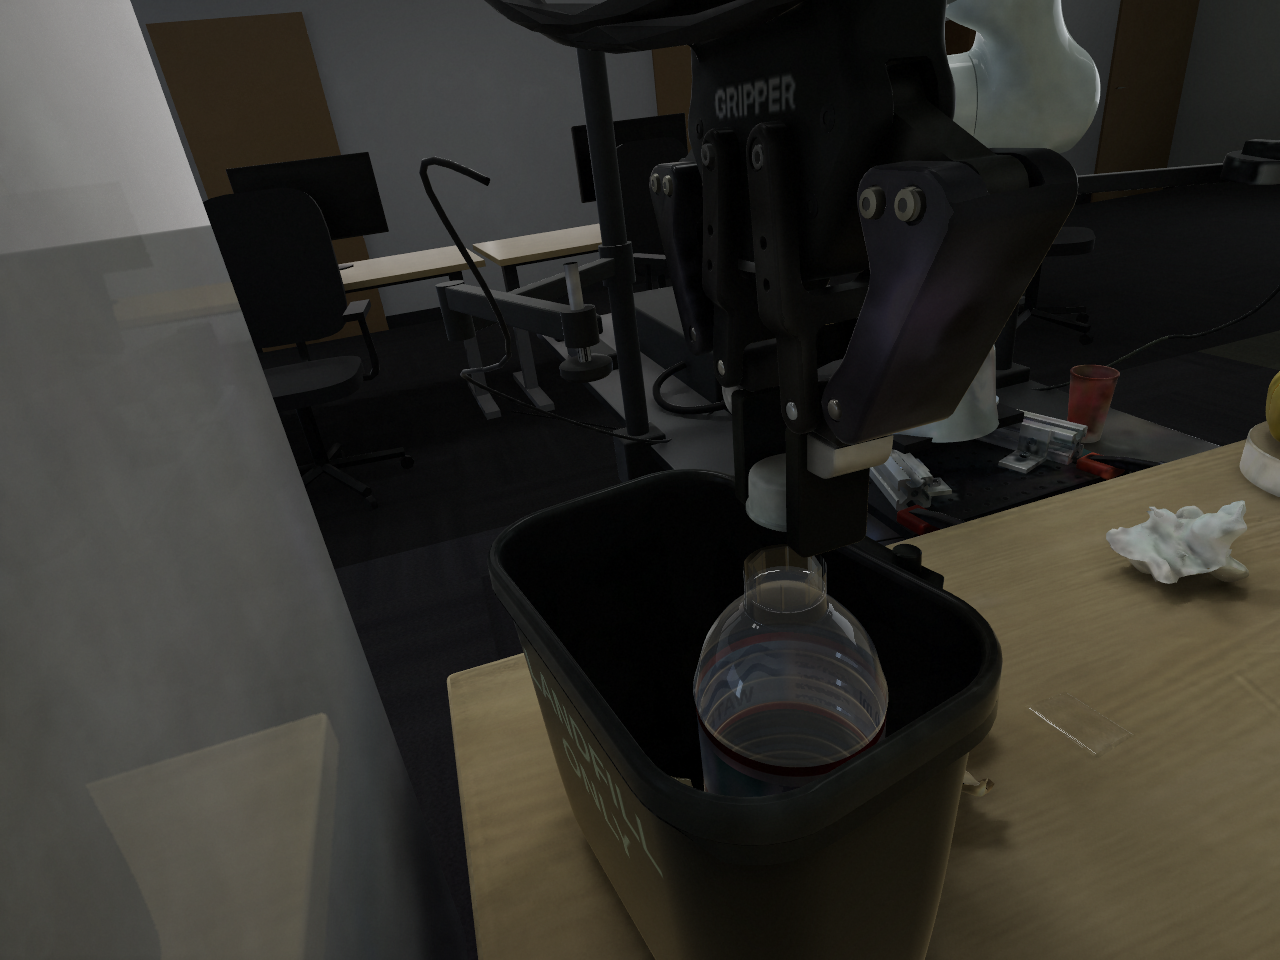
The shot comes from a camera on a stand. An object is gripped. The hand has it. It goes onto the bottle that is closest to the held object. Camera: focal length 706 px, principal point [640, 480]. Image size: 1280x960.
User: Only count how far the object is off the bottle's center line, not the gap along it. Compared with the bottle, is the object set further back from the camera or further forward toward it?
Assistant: Further back
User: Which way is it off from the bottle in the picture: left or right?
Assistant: Right
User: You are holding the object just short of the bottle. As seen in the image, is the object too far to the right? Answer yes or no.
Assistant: Yes
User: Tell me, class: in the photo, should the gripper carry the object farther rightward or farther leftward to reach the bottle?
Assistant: It should carry it farther leftward.
